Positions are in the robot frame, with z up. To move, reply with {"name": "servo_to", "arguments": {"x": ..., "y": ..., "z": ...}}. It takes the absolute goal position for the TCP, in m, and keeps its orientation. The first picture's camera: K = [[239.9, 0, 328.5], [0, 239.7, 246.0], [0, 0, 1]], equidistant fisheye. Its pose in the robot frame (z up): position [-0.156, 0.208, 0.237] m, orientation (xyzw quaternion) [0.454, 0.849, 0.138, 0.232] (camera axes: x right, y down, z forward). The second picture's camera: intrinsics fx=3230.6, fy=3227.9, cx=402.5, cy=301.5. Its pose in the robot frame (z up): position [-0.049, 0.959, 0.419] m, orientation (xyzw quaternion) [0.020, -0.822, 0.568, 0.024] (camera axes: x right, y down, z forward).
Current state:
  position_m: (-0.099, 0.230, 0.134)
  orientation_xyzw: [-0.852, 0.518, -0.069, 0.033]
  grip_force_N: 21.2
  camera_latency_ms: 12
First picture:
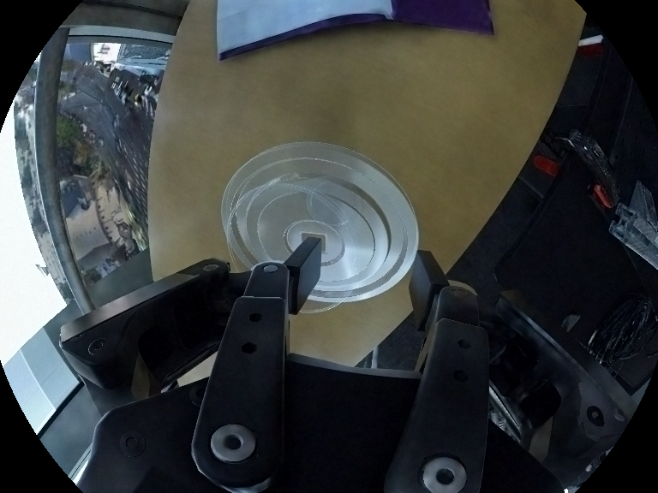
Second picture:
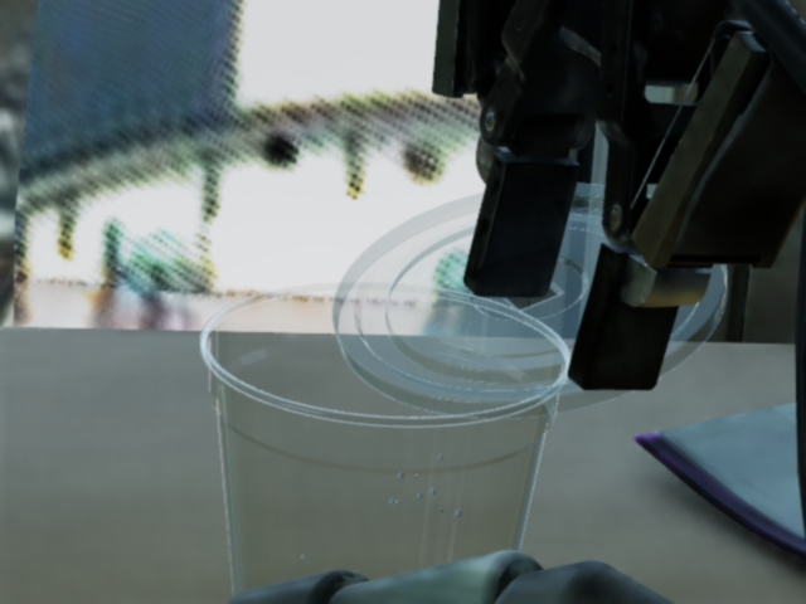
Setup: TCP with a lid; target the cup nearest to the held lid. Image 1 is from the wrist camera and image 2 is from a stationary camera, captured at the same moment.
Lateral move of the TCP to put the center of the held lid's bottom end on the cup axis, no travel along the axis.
{"name": "servo_to", "arguments": {"x": -0.064, "y": 0.219, "z": 0.134}}
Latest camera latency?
12 ms
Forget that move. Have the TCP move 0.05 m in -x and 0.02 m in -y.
{"name": "servo_to", "arguments": {"x": -0.149, "y": 0.210, "z": 0.134}}
